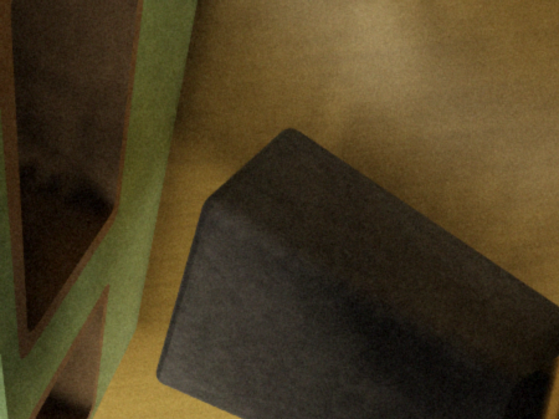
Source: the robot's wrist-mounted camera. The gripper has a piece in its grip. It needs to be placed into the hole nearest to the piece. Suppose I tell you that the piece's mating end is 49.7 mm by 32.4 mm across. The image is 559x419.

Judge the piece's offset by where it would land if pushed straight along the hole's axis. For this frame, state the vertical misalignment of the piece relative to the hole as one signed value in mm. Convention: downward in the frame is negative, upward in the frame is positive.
-9.5 mm

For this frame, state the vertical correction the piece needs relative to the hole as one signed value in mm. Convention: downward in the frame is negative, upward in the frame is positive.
+9.5 mm

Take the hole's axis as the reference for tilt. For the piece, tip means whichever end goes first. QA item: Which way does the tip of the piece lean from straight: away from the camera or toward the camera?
The tip leans 9° away from the camera.

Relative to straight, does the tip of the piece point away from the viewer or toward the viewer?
away

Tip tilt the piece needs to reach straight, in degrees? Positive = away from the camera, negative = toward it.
-9°

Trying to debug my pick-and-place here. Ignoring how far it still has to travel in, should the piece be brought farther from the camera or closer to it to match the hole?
Closer

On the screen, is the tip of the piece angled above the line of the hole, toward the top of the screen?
Yes

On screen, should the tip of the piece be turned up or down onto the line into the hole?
down
